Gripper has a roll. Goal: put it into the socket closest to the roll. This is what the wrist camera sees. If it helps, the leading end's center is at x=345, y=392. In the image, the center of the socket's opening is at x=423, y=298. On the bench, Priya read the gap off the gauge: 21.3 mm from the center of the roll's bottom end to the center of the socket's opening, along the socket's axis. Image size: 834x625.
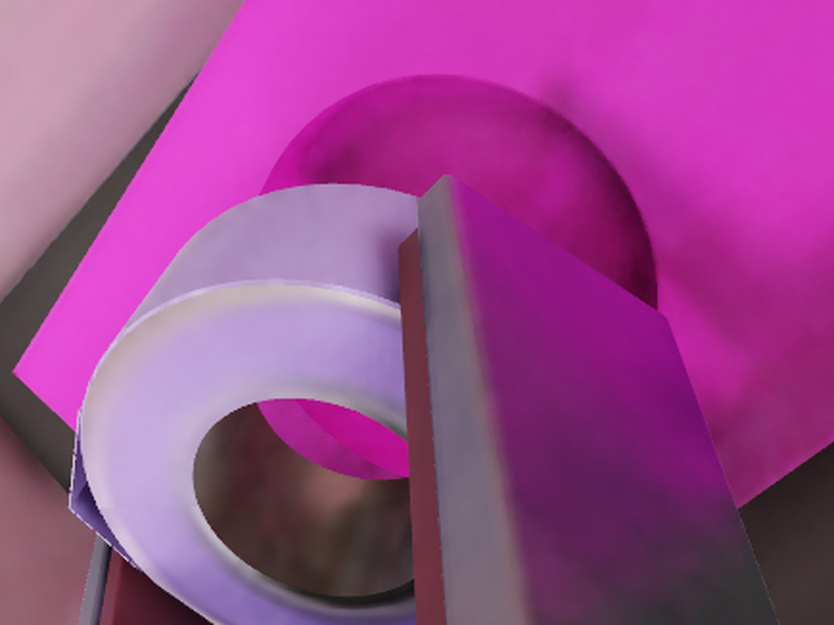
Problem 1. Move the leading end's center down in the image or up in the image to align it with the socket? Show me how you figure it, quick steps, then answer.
Leading end at x=345, y=392, socket at x=423, y=298
Gap along the axis ≈ 21.3 mm
Pushed straight in, it lands at x=415, y=322
Its miss has a component of 25.2 px down in the image
Scale that way ≈ 8.27 px/mm
Offset = 25.2 / 8.27 = 3.0 mm
Final answer: Up
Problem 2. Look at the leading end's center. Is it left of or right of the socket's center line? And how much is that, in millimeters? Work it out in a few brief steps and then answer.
Leading end at x=345, y=392, socket at x=423, y=298
Gap along the axis ≈ 21.3 mm
Pushed straight in, it lands at x=415, y=322
Its miss has a component of 7.3 px left
Scale that way ≈ 8.35 px/mm
Offset = 7.3 / 8.35 = 0.9 mm
Final answer: Left, 0.9 mm
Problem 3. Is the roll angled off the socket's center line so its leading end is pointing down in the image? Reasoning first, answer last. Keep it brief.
Leading end at x=345, y=392
10 mm back along its center line: x=319, y=455
If it were straight, that would be at x=303, y=433
The difference has a component of 19.9 px down in the image
At about 9.69 px/mm, that's 19.9 / 9.69 = 2.1 mm
Its rear end leans asin(2.1 / 10) = 12° that way, so its leading end points up in the image
Final answer: No
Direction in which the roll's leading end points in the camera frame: [0.24, -0.62, 0.75]
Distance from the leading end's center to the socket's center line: 3.2 mm
